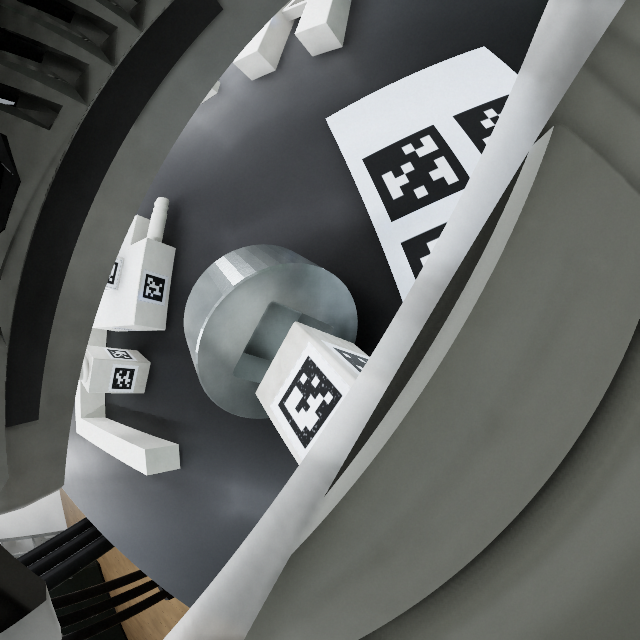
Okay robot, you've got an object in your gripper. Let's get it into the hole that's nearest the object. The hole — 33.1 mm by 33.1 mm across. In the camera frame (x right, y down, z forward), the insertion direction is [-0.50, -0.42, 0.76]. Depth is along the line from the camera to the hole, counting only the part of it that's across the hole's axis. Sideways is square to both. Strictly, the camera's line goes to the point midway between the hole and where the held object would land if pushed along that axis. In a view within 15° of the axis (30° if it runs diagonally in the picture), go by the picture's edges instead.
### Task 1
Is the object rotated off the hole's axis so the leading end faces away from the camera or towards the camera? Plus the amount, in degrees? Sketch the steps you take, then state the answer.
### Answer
If it were straight, the object would be seen about 45° from end-on
It's seen about 44° from end-on
Its rear end leans 45 - 44 = 1° towards the camera, so its leading end points away from the camera
Answer: Away, 1 degree

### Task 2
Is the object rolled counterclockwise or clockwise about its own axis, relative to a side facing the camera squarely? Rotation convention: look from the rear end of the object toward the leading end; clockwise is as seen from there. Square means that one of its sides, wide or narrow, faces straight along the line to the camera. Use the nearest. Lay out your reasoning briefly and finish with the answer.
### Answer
Across its leading end, its midline runs from [287, 399] to [326, 332]
Square to the camera, that would run from [275, 393] to [336, 340]
So it's rolled about 26° counterclockwise
Answer: Counterclockwise

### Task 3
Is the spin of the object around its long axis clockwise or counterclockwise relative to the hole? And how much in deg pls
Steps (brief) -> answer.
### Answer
Across its leading end, its midline runs from [287, 399] to [326, 332]
Matched to the hole, that would run from [286, 399] to [326, 332]
So it's rolled about 1° counterclockwise
Answer: Counterclockwise, 1 degree

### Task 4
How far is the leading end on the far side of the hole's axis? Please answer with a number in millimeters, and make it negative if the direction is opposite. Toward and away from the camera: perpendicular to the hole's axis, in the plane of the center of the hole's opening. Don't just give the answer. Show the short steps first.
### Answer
Leading end at [306, 367], hole at [285, 350]
Gap along the axis ≈ 12.4 mm
Pushed straight in, it lands at [291, 350]
Its miss has a component of 4.0 px away from the camera
Scale that way ≈ 1.94 px/mm
Offset = 4.0 / 1.94 = 2.1 mm
Answer: 2.1

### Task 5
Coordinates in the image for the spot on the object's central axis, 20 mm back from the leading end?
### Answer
[334, 399]

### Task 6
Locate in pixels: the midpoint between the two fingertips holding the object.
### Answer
[371, 433]

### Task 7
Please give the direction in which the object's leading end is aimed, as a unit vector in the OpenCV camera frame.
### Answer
[-0.49, -0.42, 0.76]

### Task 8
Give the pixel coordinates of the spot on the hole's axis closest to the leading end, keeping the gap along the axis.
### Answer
[299, 367]
